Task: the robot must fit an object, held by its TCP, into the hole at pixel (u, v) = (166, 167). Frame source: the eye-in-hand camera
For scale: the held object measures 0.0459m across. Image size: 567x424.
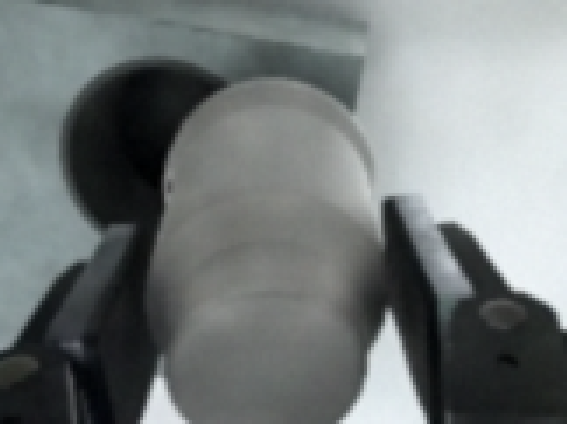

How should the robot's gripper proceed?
Tilt the object's back end 9° to the left, pivoting on its leading end. Shift the object 25.6 mm to the left. Then guide it straight in.

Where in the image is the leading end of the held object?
(271, 178)

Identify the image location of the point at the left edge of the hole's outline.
(68, 164)

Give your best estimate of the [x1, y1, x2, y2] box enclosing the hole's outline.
[68, 67, 265, 257]

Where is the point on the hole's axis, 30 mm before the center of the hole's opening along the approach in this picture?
(120, 221)

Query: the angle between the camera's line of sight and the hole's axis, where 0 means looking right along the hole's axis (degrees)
27°

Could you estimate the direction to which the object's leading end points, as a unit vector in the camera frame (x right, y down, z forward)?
[-0.08, -0.39, 0.92]

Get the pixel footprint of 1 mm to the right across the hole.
4.2

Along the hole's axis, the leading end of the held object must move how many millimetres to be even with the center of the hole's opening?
5.3 mm

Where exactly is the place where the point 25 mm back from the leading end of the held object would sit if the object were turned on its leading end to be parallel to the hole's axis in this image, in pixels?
(251, 225)
